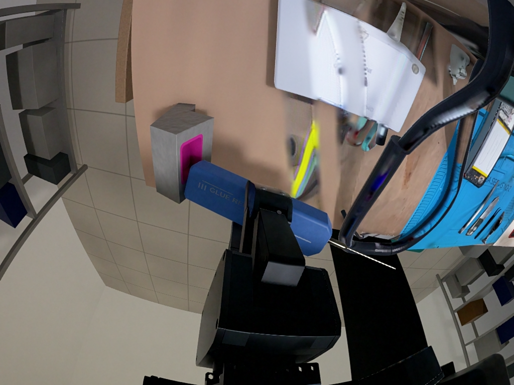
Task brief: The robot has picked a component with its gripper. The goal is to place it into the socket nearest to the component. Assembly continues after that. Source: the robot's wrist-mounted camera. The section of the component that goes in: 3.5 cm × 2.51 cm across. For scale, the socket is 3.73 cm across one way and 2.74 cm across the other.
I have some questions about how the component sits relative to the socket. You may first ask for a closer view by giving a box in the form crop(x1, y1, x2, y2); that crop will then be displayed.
crop(130, 80, 300, 250)
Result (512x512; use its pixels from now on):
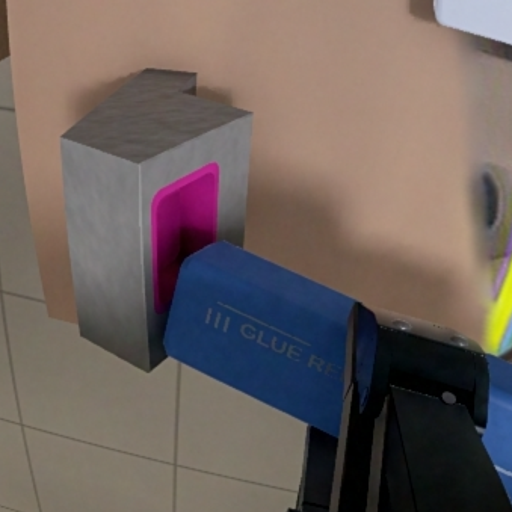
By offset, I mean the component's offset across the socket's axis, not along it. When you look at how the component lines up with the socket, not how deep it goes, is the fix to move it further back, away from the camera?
No
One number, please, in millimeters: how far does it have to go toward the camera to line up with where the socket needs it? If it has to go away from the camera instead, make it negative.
+8.3 mm
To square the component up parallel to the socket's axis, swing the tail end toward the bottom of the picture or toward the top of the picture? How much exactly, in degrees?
1° up
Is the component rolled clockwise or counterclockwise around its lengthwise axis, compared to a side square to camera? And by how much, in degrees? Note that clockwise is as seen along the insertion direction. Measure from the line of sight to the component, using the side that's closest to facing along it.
30° counterclockwise
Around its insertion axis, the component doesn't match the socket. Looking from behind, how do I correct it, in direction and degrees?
Counter-clockwise by 13°
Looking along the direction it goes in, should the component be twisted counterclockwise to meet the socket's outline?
Yes.
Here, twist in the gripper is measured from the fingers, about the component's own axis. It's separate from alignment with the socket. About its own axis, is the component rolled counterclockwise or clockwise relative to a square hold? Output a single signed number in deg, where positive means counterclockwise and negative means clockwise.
-6
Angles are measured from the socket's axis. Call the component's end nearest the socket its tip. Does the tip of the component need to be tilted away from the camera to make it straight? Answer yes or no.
yes
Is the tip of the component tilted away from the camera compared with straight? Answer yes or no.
no
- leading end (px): (187, 294)
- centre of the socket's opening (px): (186, 238)
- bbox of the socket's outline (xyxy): [155, 169, 215, 308]
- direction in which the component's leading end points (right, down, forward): [-0.91, -0.41, 0.06]
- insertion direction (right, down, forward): [-0.89, -0.38, 0.25]
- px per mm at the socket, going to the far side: 1.8
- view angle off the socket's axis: 57°
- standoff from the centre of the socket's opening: 3.6 mm
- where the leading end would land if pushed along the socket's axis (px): (179, 290)
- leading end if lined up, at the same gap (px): (195, 242)
